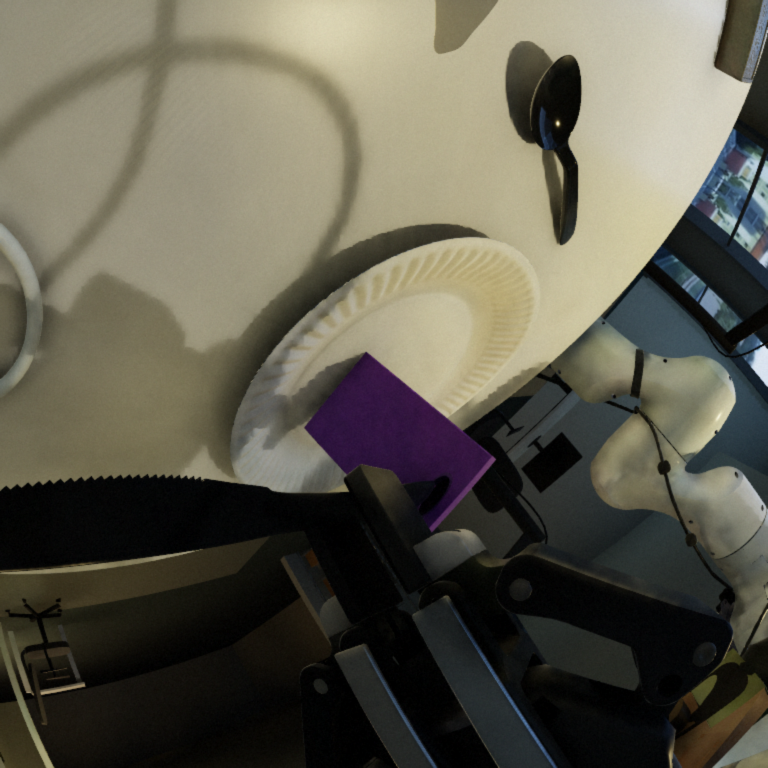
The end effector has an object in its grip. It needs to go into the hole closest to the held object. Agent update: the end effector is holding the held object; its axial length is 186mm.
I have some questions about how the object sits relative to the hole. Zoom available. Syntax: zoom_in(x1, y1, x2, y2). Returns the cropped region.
zoom_in(370, 440, 470, 540)
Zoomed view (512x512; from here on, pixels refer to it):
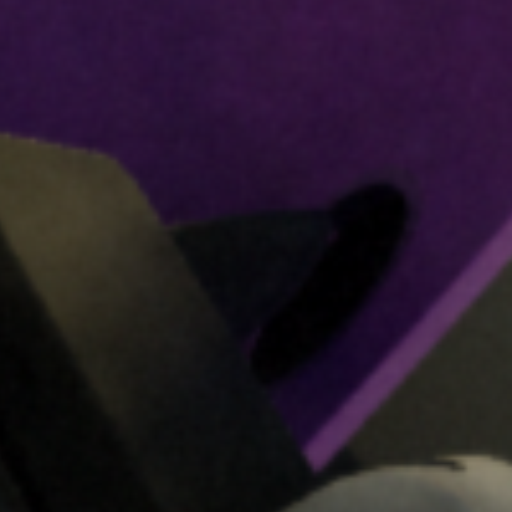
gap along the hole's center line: 0.9 mm
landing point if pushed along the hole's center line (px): [288, 288]
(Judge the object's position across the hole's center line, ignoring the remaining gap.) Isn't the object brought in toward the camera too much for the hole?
No
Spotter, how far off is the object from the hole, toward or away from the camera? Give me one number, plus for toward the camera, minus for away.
-1.9 mm
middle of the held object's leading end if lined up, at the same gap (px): [305, 292]
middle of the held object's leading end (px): [285, 287]
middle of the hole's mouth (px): [307, 292]
